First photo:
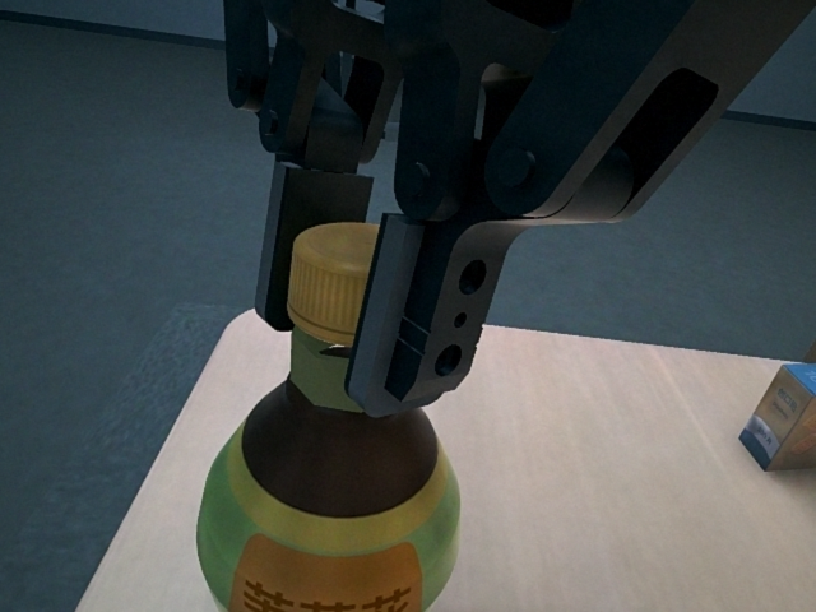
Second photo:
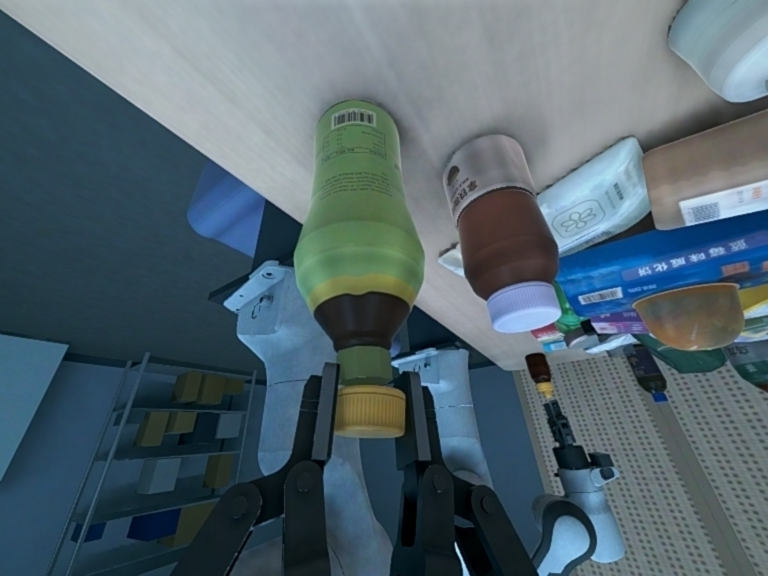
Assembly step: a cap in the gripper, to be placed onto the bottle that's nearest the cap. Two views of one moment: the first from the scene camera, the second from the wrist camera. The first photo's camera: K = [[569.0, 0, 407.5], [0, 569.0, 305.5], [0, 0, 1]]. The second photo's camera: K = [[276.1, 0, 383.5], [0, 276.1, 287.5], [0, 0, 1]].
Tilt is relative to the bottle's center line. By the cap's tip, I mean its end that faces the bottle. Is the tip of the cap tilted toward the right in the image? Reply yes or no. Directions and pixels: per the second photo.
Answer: yes

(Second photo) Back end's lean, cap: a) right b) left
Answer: b

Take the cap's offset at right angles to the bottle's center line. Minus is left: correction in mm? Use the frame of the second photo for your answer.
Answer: -3 mm

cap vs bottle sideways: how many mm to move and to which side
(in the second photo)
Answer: 3 mm, left

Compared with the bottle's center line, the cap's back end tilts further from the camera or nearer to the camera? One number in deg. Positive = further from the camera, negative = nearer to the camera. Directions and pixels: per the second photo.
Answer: -5.3
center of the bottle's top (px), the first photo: (350, 328)
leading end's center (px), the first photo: (361, 314)
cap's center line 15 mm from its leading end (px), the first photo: (367, 249)
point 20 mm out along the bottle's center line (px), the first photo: (357, 249)
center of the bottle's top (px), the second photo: (363, 382)
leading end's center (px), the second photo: (369, 393)
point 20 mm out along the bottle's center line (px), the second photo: (364, 431)
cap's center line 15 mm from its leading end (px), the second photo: (368, 430)
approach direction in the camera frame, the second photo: [-0.06, -0.88, 0.48]
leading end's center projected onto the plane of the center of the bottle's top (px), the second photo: (369, 381)
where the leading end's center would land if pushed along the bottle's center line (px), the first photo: (359, 333)

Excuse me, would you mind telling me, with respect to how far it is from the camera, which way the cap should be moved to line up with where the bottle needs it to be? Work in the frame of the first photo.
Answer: Farther from the camera

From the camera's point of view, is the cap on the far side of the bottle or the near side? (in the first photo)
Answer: The near side
